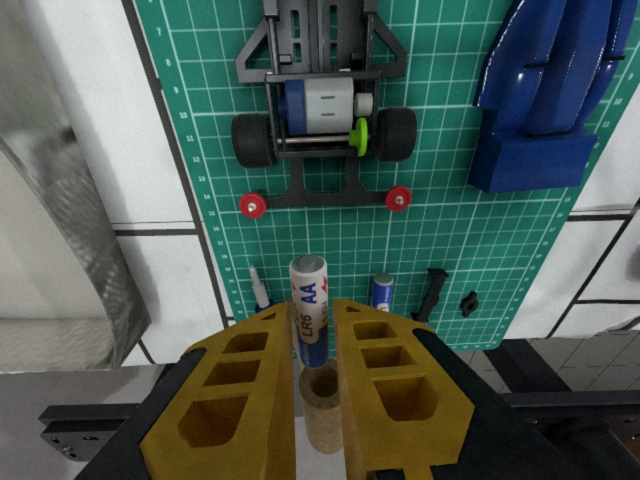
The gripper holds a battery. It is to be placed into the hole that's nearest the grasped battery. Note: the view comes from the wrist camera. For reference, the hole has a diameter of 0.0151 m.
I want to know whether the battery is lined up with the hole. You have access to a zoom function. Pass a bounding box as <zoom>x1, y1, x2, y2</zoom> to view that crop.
<zoom>190, 260, 410, 480</zoom>
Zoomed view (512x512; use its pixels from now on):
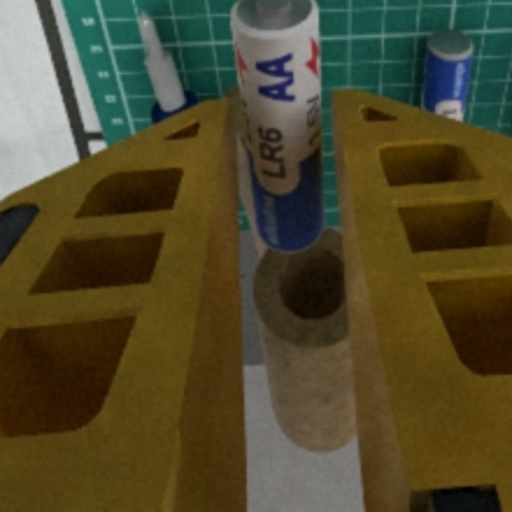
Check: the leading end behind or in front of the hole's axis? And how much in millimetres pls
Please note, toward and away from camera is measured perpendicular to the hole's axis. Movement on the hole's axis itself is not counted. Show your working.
Leading end at (291,224), hole at (313,281)
Gap along the axis ≈ 23.3 mm
Pushed straight in, it lands at (297,293)
Its miss has a component of 9.9 px toward the viewer
Scale that way ≈ 4.87 px/mm
Offset = 9.9 / 4.87 = 2.0 mm
Answer: In front, 2.0 mm
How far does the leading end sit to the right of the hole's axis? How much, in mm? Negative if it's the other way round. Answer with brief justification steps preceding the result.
Leading end at (291,224), hole at (313,281)
Gap along the axis ≈ 23.3 mm
Pushed straight in, it lands at (297,293)
Its miss has a component of 16.9 px to the left
Scale that way ≈ 4.75 px/mm
Offset = 16.9 / 4.75 = 3.6 mm
Answer: -3.6
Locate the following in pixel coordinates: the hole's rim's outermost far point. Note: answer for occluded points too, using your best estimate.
(310,247)
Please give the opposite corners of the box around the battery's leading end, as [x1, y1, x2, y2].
[256, 194, 324, 257]
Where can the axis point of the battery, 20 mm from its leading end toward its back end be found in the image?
(285,149)
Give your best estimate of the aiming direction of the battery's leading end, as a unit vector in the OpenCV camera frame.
[0.04, 0.87, 0.48]
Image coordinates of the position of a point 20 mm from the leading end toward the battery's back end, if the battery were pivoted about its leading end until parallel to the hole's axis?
(284,151)
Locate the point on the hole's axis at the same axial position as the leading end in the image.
(308,212)
